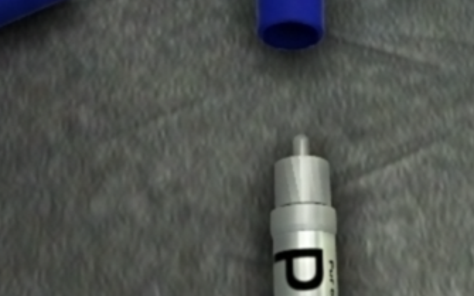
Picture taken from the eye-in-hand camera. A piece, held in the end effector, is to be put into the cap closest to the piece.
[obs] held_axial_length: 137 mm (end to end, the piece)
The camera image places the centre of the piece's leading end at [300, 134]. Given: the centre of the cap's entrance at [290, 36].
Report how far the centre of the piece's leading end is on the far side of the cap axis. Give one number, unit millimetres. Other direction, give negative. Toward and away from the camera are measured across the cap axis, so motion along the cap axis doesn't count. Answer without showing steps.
0.1
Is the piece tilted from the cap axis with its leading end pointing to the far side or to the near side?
Far side
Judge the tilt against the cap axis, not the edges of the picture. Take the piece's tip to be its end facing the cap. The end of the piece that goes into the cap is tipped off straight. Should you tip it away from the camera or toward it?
toward
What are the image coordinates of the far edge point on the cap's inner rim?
[291, 49]
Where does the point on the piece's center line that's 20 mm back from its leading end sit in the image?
[303, 215]
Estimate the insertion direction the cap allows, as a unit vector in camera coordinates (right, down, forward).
[-0.04, -0.96, 0.26]
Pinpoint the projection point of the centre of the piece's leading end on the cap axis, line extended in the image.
[292, 134]
